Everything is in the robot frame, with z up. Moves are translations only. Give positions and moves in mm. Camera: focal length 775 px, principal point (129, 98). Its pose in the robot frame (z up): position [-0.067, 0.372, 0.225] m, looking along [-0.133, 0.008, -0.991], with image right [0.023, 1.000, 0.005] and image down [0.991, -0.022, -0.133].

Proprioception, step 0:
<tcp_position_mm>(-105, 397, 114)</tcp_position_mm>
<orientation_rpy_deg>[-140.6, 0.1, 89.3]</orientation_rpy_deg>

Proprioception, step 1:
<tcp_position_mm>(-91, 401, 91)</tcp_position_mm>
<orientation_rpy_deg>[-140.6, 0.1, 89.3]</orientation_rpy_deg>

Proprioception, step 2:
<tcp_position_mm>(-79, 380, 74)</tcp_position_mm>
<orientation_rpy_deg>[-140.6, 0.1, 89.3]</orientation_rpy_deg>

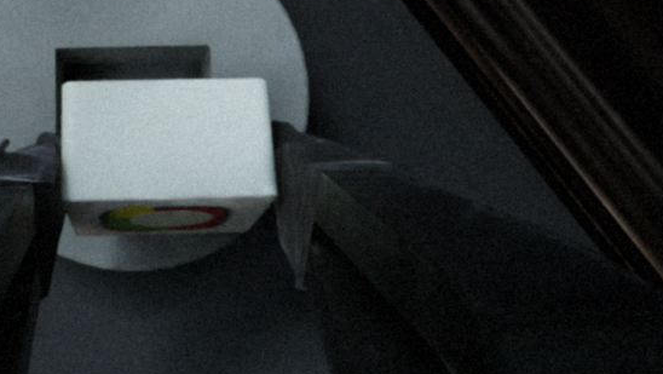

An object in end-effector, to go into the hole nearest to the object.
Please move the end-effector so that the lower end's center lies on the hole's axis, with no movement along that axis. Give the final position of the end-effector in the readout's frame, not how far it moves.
(-103, 375, 74)
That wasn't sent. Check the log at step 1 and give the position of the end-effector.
(-91, 401, 91)
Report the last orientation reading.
[-140.6, 0.1, 89.3]
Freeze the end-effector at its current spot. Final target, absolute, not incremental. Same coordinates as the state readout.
(-79, 380, 74)
